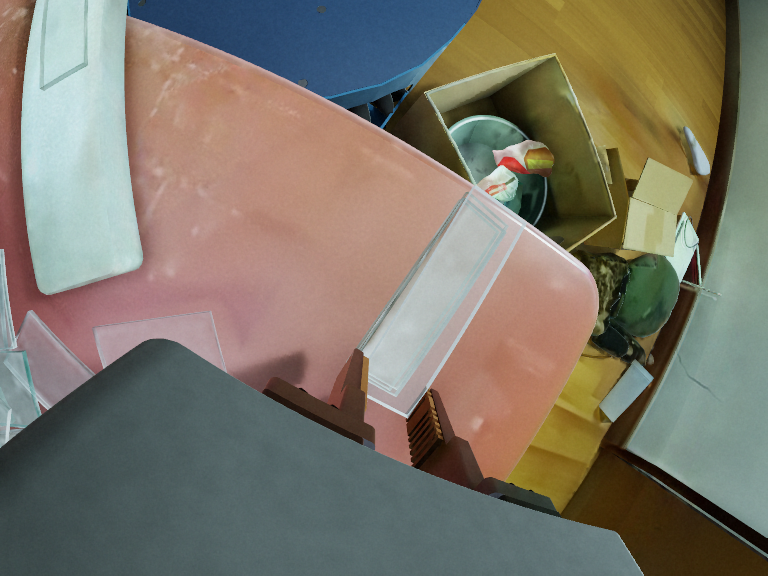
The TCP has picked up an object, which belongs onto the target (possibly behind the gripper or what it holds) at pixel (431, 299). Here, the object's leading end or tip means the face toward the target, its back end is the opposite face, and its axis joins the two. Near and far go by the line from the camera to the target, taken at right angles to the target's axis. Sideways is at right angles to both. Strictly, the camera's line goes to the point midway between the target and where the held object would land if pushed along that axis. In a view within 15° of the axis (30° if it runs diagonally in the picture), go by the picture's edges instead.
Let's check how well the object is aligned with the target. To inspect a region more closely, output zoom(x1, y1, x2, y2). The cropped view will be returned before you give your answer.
zoom(270, 130, 650, 510)
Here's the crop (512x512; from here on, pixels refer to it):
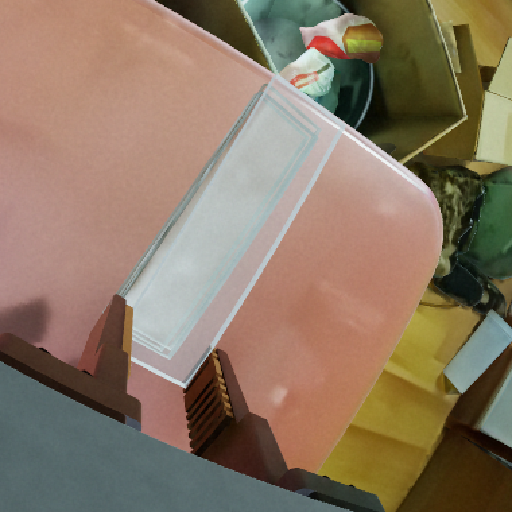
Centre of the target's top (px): [218, 228]
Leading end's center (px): [230, 233]
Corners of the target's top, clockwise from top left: [263, 89], [320, 138], [170, 361], [104, 324]
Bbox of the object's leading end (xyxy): [109, 76, 340, 383]
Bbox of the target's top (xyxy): [104, 89, 320, 361]
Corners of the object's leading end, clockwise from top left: [273, 76], [340, 125], [184, 383], [109, 344]
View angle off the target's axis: 22 deg
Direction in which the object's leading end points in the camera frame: [-0.11, -0.09, 0.99]
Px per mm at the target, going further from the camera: 2.9
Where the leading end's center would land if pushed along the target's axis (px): [217, 227]
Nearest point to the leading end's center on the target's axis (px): [230, 234]

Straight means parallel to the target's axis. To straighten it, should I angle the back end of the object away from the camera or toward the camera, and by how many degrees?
Away from the camera, 7 degrees

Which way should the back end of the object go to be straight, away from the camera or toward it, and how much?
Away from the camera, 7 degrees.

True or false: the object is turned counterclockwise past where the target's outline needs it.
True

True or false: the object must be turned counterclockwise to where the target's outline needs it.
False
